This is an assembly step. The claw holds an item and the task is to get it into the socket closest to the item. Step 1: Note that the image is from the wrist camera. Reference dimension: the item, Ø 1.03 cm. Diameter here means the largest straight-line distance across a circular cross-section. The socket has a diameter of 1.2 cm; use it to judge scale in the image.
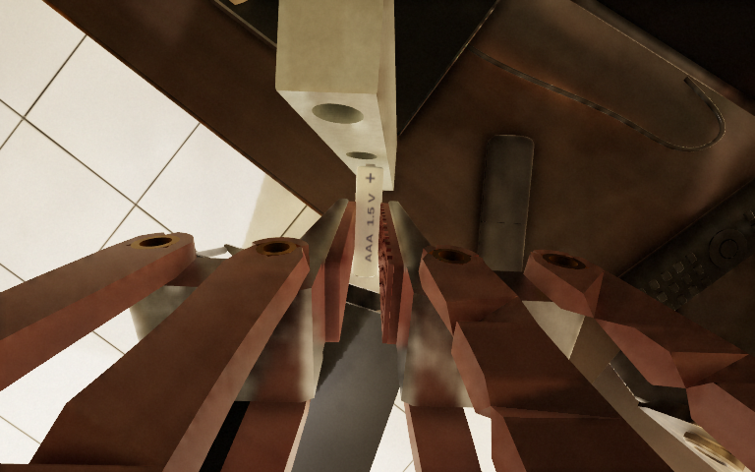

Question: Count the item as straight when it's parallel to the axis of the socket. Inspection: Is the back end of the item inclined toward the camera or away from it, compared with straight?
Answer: The back end is inclined 8° away from the camera.
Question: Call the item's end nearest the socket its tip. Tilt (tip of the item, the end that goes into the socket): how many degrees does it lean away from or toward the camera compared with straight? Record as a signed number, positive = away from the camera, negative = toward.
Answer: -8°
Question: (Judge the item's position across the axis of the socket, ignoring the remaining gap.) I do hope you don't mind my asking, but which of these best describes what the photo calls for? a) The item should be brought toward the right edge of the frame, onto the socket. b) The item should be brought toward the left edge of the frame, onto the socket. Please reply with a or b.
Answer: b
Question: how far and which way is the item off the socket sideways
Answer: 3.6 mm right
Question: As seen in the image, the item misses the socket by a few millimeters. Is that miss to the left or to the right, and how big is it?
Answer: To the right, 3.6 mm
